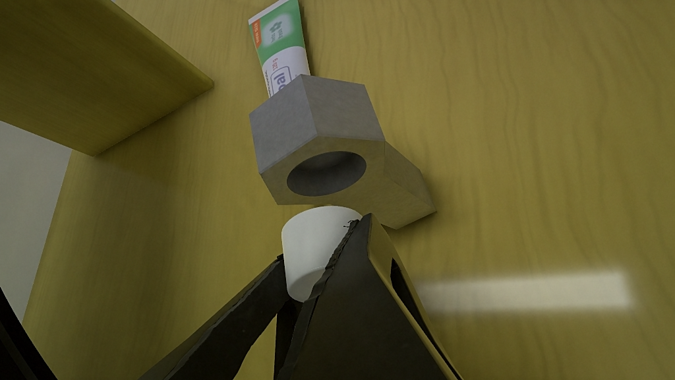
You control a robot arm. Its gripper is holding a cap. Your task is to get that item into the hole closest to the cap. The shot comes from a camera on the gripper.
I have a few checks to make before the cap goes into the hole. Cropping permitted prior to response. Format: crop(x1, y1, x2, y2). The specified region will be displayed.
crop(180, 120, 380, 320)
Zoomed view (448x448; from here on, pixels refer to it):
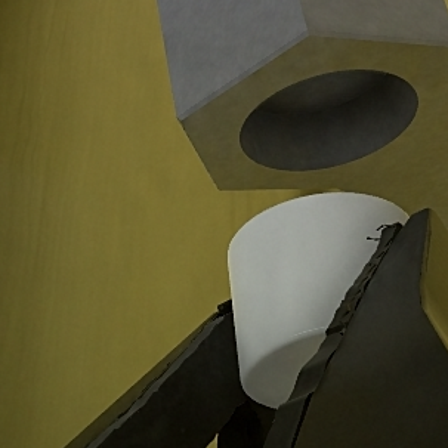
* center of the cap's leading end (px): (322, 246)
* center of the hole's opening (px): (330, 124)
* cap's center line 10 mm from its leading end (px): (332, 313)
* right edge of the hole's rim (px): (418, 101)
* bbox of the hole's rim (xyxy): [239, 69, 418, 171]
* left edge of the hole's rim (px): (241, 147)
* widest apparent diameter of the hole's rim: 183 px
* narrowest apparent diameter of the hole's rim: 92 px
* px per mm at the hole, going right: 6.8
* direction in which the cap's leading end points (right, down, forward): [-0.16, -0.78, 0.61]
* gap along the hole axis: 18.3 mm
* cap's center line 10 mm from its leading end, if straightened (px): (339, 316)
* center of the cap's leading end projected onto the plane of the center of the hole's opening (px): (293, 132)
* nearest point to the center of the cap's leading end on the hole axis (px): (361, 237)

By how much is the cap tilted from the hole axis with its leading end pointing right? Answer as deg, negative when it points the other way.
4

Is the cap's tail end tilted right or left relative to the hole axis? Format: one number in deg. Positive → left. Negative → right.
4

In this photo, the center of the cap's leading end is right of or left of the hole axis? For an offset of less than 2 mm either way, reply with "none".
left

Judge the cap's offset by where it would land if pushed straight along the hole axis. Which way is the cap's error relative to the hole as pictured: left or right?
Left

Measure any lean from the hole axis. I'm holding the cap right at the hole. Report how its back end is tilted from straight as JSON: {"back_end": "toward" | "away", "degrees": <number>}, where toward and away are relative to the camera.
{"back_end": "toward", "degrees": 10}

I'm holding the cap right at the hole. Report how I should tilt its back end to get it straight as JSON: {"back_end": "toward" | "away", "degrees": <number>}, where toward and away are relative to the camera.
{"back_end": "away", "degrees": 10}

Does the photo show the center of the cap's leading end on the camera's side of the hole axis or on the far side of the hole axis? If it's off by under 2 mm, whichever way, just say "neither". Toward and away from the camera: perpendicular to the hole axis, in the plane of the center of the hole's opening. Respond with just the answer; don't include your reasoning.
neither
